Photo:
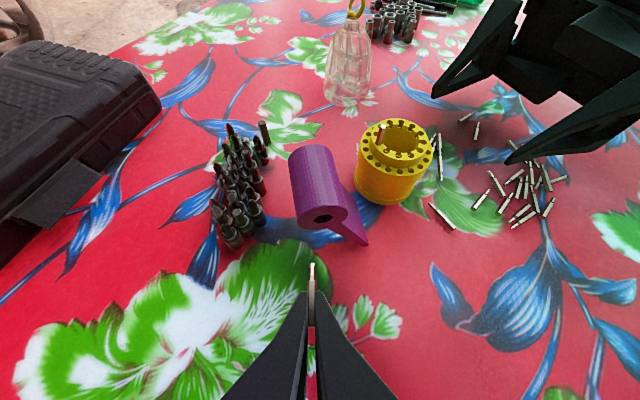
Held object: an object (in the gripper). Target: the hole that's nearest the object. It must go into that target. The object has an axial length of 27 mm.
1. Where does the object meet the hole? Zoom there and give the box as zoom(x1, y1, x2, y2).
zoom(200, 180, 370, 350)
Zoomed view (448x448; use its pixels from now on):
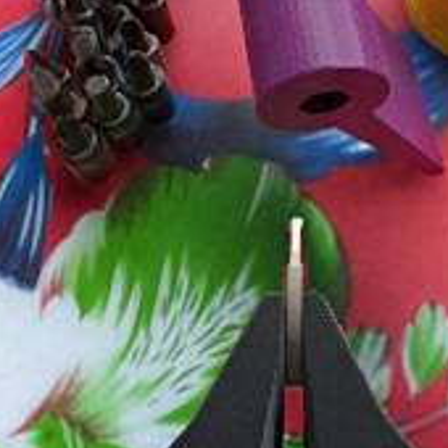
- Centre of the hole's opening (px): [324, 102]
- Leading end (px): [296, 218]
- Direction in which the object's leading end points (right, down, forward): [0.00, -0.84, 0.55]
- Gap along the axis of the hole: 20.6 mm
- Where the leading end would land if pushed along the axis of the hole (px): [278, 115]

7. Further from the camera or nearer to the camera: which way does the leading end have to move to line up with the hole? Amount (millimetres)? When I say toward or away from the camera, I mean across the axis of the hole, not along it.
Nearer, 1.8 mm

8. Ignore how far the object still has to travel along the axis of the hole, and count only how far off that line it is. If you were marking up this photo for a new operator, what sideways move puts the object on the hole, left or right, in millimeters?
Right, 9.3 mm

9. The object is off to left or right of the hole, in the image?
Left

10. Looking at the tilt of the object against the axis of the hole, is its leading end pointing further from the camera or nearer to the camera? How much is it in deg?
Further, 4°

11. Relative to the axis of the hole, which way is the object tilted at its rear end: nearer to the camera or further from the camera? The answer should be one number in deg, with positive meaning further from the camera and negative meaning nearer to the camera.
-4

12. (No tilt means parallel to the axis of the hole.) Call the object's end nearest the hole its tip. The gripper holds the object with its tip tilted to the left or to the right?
The tip is tilted to the right.
